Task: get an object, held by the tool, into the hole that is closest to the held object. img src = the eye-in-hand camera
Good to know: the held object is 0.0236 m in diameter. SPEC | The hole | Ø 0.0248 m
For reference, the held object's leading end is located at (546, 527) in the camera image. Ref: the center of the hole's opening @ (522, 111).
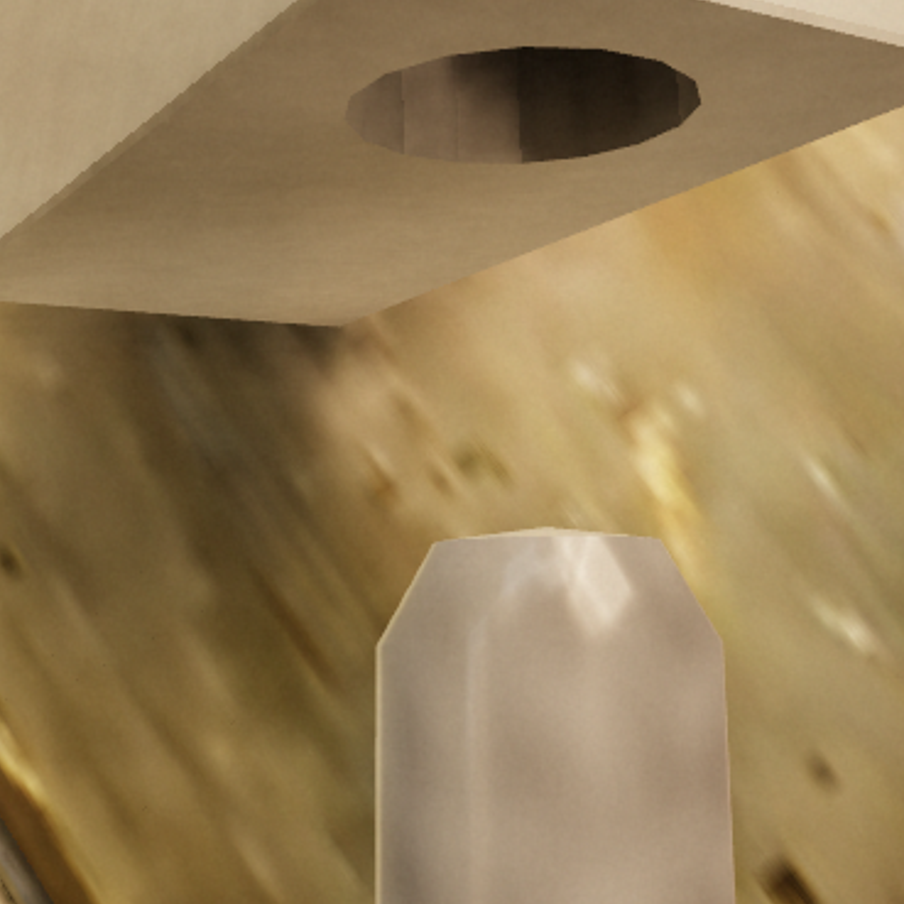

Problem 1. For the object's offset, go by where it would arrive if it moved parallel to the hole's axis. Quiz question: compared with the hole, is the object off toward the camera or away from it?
Away from it

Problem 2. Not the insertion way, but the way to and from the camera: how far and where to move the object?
6 mm closer to the camera

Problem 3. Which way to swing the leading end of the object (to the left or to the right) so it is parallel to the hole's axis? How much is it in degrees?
left, 1 degree

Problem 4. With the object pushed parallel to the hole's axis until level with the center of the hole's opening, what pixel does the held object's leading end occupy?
(527, 139)

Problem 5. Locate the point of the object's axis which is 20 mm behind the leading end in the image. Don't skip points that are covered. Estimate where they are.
(553, 827)

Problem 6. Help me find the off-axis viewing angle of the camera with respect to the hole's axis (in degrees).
71 degrees

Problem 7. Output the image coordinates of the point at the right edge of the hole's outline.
(701, 102)

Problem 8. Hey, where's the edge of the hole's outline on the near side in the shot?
(518, 46)

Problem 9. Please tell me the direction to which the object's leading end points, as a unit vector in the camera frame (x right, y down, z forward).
[-0.01, -0.97, 0.22]

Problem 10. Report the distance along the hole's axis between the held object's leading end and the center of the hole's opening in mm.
29 mm

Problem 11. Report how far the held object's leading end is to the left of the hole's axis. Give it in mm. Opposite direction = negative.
0
